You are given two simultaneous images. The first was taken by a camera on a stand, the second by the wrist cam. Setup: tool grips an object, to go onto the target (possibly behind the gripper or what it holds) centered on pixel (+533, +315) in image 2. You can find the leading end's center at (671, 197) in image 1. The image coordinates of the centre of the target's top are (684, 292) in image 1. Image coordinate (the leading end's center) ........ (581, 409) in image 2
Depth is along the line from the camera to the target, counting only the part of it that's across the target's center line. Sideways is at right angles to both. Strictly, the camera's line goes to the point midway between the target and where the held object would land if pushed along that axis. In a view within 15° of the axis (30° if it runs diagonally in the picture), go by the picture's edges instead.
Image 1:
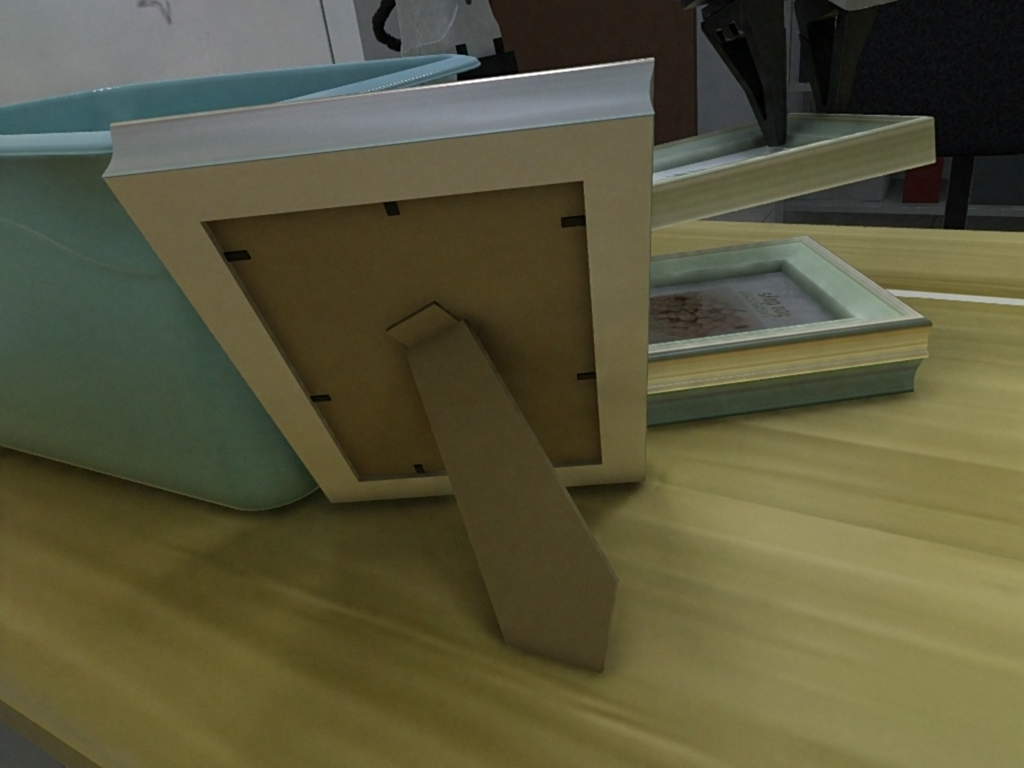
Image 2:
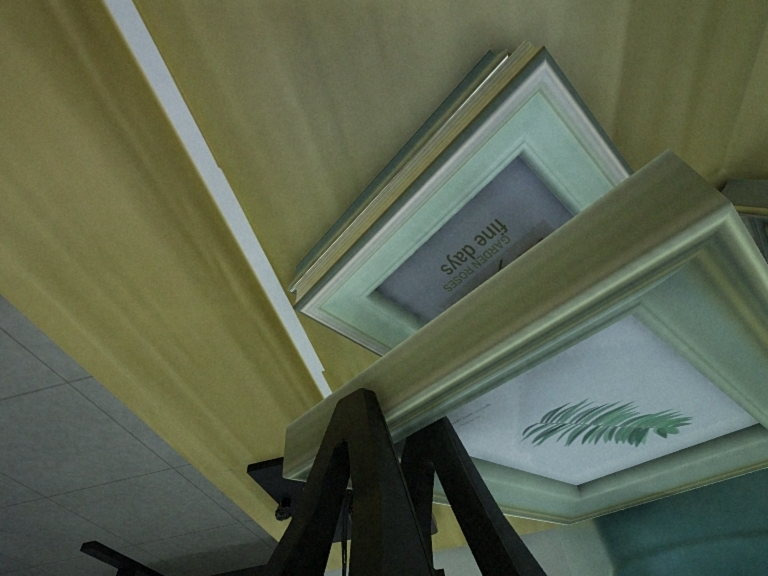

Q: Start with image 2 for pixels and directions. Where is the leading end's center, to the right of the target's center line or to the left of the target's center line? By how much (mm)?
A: 2.0 mm left

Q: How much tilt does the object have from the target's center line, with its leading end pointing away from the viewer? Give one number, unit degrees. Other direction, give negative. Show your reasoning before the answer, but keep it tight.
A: Leading end at (581, 409)
10 mm back along its center line: (592, 432)
If it were straight, that would be at (593, 431)
The difference has a component of 1.5 px away from the viewer
At about 1.24 px/mm, that's 1.5 / 1.24 = 1.2 mm
Its rear end leans asin(1.2 / 10) = 7° that way, so its leading end points toward the viewer
Final answer: -7

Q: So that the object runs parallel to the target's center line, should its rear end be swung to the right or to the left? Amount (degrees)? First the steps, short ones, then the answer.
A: Leading end at (581, 409)
10 mm back along its center line: (592, 432)
If it were straight, that would be at (593, 431)
The difference has a component of 2.1 px to the left
At about 2.64 px/mm, that's 2.1 / 2.64 = 0.8 mm
Its rear end leans asin(0.8 / 10) = 5° that way, so its leading end points to the right
Final answer: 5° right

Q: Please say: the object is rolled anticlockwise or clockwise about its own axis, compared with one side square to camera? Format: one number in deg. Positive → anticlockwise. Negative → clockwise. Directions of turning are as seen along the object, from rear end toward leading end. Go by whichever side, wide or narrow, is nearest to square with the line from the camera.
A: +20

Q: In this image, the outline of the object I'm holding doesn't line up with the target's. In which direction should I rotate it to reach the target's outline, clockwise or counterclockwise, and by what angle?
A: Clockwise, 2°.

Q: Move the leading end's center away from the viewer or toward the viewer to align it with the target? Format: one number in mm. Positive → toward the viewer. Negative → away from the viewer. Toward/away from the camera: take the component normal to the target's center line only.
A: +5.7
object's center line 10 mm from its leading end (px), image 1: (668, 177)
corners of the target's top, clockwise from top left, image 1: (503, 274), (808, 234), (930, 317), (517, 371)
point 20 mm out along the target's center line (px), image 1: (684, 257)
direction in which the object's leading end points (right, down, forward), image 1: [0.22, 0.91, 0.34]
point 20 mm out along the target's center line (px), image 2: (550, 344)
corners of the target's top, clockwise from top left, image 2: (548, 52), (737, 318), (527, 438), (295, 311)
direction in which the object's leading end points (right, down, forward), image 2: [-0.09, -0.73, 0.68]
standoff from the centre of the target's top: 51.7 mm
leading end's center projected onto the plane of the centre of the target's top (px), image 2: (533, 323)
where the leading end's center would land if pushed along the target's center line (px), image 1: (674, 291)

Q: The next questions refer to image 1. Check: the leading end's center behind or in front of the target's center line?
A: behind

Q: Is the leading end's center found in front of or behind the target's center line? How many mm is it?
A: 2.2 mm behind
